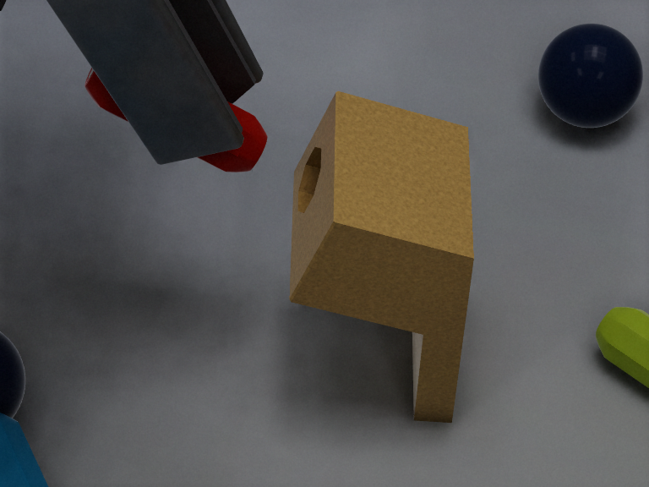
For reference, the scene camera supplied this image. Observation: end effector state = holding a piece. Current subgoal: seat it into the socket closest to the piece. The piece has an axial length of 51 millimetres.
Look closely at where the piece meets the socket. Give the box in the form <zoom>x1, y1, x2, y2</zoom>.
<zoom>220, 90, 380, 250</zoom>
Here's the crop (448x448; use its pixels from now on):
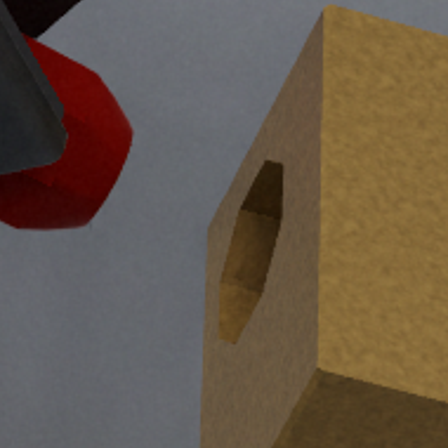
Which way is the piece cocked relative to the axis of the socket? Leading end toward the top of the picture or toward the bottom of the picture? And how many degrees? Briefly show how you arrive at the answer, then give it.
Leading end at (107, 178)
10 mm back along its center line: (18, 132)
If it were straight, that would be at (10, 152)
The difference has a component of 21.9 px toward the top of the picture
At about 10.25 px/mm, that's 21.9 / 10.25 = 2.1 mm
Its tail end leans asin(2.1 / 10) = 12° that way, so its leading end points toward the bottom of the picture
So: 12° down
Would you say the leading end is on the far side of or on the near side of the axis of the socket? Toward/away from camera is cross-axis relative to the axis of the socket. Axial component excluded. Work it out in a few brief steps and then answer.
Leading end at (107, 178), socket at (250, 251)
Gap along the axis ≈ 14.8 mm
Pushed straight in, it lands at (249, 216)
Its miss has a component of 9.7 px to the far side
Scale that way ≈ 2.39 px/mm
Offset = 9.7 / 2.39 = 4.1 mm
So: Far side
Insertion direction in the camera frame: [0.94, 0.24, 0.25]
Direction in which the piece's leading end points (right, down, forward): [0.87, 0.44, 0.23]
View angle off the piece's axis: 79°
